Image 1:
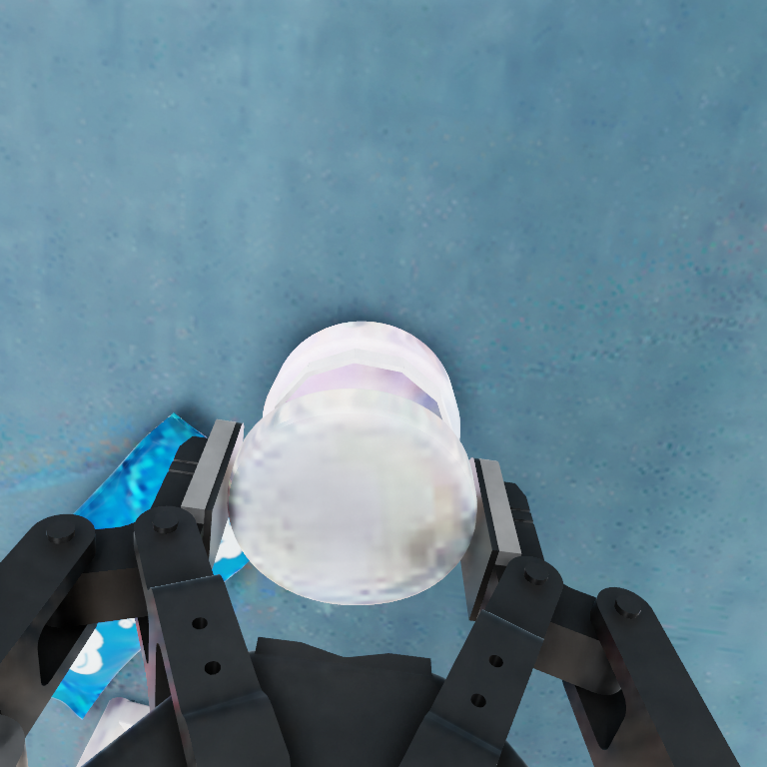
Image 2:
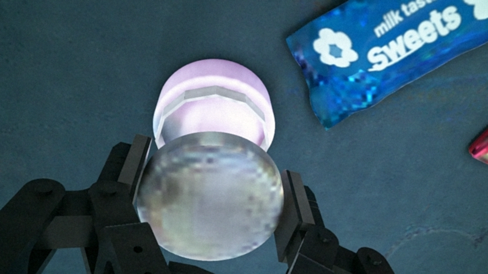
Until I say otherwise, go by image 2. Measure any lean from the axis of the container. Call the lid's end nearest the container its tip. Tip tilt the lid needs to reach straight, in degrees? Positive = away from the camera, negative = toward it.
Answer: -7°
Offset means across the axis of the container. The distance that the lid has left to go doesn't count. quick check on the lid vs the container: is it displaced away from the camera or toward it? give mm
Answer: away from the camera, 3.0 mm
